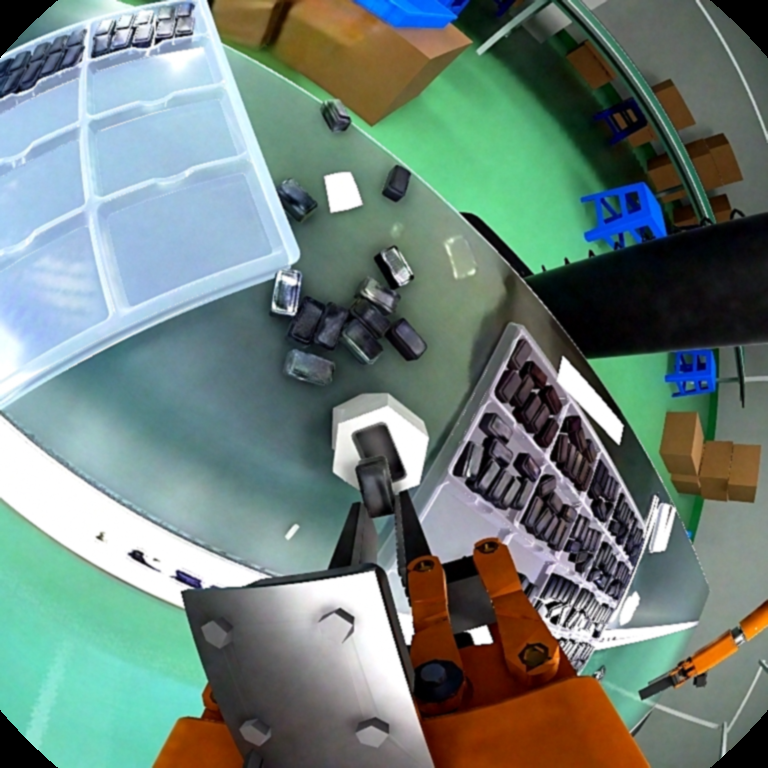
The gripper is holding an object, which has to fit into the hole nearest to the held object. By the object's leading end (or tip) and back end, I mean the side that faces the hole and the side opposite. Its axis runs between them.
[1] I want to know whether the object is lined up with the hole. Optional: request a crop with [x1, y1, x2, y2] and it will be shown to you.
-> [320, 370, 490, 540]
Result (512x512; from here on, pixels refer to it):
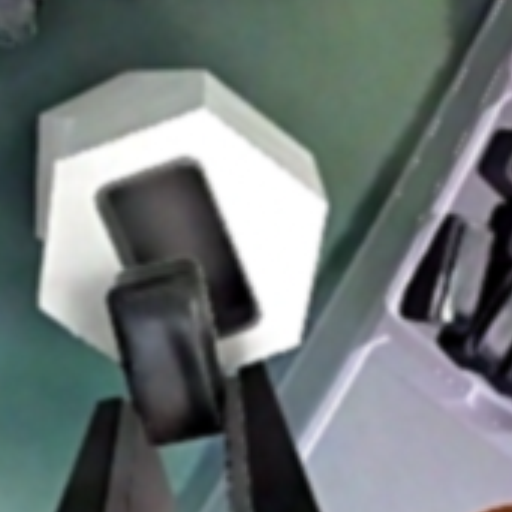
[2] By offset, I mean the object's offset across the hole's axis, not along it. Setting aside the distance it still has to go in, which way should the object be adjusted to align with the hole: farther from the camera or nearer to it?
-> Nearer
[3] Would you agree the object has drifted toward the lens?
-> No
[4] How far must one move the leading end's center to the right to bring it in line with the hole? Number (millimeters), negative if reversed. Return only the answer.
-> 0
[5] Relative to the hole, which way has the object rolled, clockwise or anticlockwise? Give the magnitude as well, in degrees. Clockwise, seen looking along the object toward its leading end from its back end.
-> Clockwise, 8°
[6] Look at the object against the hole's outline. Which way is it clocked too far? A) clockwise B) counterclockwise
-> A
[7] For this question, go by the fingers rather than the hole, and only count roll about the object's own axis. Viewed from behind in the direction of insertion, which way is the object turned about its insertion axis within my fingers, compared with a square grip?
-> Clockwise
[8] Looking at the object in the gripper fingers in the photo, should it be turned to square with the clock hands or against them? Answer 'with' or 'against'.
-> against
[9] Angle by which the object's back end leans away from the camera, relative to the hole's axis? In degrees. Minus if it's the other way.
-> -9
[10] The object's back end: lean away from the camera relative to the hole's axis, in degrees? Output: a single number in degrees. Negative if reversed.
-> -9
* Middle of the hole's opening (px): [179, 259]
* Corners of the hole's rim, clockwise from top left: [95, 195], [195, 159], [260, 318], [164, 351]
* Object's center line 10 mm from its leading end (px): [169, 360]
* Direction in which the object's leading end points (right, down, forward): [0.02, -0.02, 1.00]
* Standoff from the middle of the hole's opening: 3 mm
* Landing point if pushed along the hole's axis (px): [173, 333]
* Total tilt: 9°
